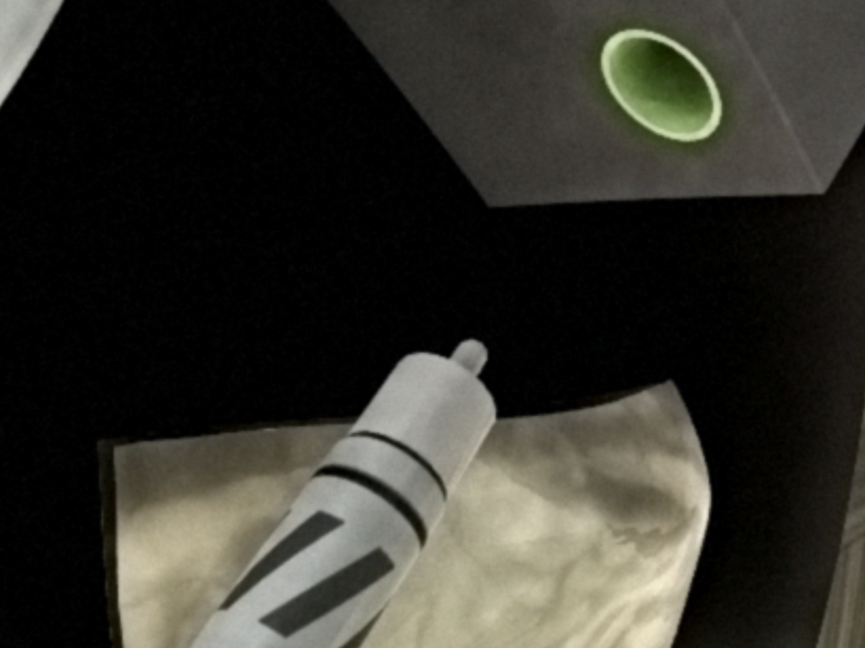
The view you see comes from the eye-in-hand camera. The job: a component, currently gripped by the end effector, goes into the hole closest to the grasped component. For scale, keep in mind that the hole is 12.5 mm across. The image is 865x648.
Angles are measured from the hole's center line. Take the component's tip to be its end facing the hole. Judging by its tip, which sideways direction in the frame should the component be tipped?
Right

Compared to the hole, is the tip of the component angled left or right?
Left.

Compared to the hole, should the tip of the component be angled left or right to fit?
Right.

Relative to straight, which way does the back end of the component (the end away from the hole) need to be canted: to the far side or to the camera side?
Far side

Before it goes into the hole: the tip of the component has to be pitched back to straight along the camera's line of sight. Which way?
Toward the lens

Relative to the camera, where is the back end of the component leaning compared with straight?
Toward the camera

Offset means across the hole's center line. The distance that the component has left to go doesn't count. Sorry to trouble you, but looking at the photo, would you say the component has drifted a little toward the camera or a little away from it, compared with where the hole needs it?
away

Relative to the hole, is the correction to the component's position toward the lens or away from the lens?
Toward the lens
